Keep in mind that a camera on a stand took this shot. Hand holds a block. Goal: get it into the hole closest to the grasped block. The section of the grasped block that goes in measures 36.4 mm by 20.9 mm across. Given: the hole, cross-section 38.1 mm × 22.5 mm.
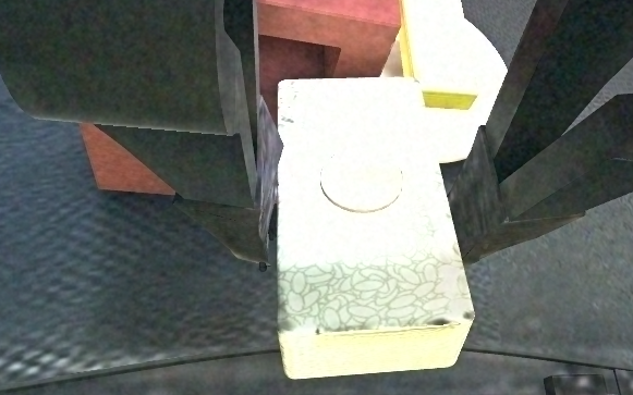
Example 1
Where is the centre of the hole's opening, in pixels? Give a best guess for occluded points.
(261, 66)
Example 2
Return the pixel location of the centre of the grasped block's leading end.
(348, 108)
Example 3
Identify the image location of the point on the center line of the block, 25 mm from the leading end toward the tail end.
(357, 177)
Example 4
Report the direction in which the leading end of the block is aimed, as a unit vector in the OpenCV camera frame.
[-0.13, -0.78, 0.61]
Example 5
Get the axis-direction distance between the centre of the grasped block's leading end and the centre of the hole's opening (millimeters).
8.1
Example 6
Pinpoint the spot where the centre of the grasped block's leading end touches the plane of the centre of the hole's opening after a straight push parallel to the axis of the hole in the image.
(347, 84)
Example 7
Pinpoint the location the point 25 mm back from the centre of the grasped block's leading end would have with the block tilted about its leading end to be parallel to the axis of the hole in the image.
(351, 188)
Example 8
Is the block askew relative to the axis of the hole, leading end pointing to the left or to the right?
left
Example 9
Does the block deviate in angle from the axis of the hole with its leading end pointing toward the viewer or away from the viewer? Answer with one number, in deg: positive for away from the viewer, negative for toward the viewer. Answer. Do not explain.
10
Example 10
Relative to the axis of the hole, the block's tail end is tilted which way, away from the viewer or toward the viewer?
toward
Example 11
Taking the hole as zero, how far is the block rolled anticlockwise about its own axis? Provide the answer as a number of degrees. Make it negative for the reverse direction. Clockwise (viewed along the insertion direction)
11
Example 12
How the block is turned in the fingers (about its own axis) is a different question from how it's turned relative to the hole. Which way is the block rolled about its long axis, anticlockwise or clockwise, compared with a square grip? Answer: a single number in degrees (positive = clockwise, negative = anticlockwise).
-8
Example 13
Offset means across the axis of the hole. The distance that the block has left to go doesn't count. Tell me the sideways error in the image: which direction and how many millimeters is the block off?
Right, 23.0 mm
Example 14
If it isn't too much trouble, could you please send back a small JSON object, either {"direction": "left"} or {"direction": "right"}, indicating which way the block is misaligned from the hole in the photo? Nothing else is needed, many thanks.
{"direction": "right"}
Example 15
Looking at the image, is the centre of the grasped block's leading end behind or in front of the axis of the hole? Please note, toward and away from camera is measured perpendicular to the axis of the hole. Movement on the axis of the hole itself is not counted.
behind
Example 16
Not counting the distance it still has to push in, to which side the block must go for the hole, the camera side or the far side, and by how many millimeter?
To the camera side, 5.9 mm.
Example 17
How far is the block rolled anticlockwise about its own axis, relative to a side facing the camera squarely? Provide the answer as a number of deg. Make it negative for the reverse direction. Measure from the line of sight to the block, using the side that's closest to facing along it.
-7
